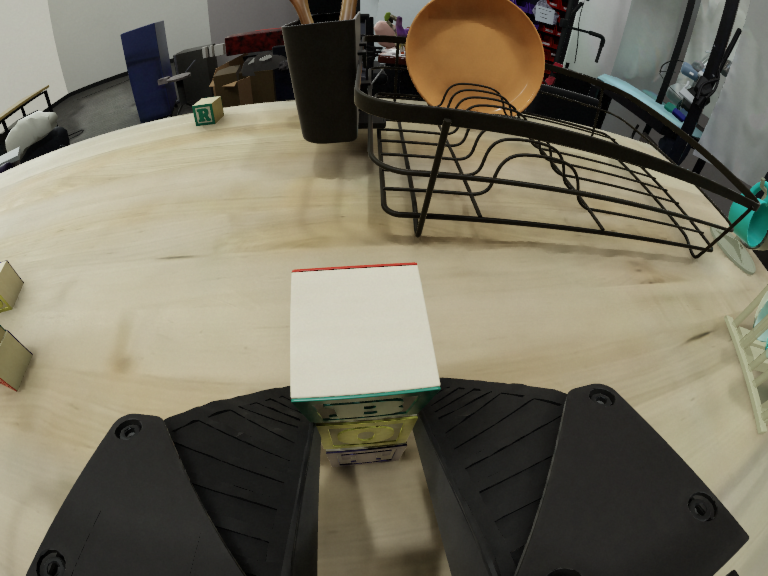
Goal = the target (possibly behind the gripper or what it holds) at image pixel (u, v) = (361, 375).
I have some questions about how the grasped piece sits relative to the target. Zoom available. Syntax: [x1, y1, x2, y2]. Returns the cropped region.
[260, 300, 480, 520]
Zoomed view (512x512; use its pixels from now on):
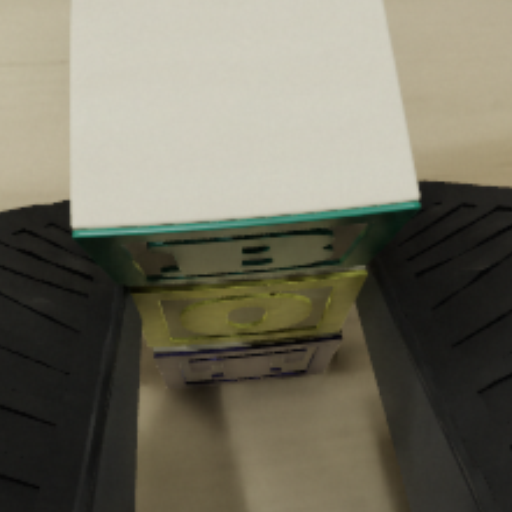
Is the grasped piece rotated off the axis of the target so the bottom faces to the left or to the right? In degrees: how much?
0 deg
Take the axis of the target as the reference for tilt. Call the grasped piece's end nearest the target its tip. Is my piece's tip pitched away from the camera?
Yes.
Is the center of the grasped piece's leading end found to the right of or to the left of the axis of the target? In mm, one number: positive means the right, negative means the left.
-0.7
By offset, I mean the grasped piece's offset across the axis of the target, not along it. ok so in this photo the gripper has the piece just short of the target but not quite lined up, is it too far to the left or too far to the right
too far to the left
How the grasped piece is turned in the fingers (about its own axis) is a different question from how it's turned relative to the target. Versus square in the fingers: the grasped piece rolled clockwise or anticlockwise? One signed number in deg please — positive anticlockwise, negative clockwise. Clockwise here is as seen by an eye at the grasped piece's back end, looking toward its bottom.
1
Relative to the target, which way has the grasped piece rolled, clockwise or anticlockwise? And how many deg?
0 deg
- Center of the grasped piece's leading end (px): (231, 157)
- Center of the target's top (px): (236, 174)
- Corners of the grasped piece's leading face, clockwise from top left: (110, 54), (332, 39), (366, 265), (118, 286)
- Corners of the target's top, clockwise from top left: (120, 81), (332, 68), (370, 275), (124, 295)
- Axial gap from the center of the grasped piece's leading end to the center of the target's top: 4.8 mm
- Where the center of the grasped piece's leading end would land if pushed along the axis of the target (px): (231, 174)
